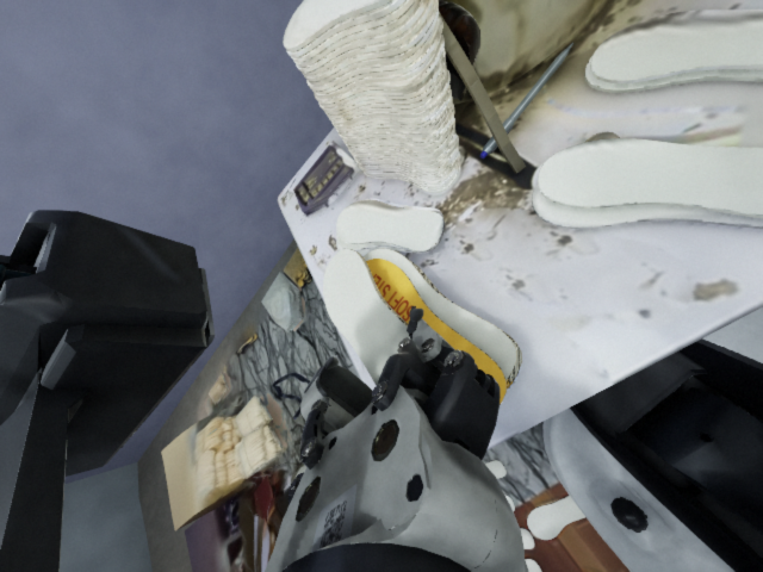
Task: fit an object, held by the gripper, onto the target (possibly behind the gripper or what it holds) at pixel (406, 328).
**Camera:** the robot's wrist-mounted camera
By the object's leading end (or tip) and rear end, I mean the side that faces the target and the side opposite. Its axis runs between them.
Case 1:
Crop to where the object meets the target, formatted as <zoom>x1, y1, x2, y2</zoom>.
<zoom>220, 160, 580, 520</zoom>
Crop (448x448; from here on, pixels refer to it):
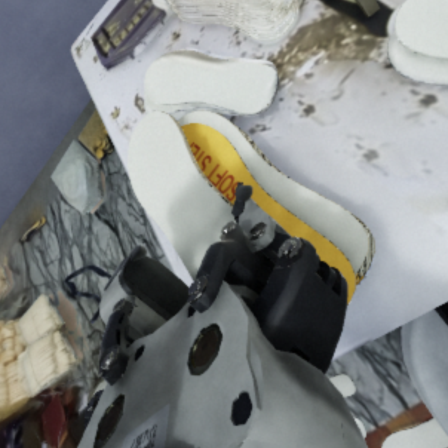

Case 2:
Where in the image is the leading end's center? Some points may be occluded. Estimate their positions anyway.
(178, 195)

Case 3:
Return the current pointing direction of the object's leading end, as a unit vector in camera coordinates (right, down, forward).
[0.72, 0.21, 0.66]

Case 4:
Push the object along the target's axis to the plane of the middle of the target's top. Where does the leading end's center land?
(199, 199)

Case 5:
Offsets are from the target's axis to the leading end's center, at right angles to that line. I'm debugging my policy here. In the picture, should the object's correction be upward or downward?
Downward

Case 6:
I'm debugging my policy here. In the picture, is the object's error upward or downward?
Upward

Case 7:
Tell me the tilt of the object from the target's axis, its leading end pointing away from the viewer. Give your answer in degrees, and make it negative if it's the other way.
-16

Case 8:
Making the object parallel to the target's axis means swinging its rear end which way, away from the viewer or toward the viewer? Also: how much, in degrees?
toward, 16 degrees

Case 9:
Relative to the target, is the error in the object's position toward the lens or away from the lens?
Away from the lens
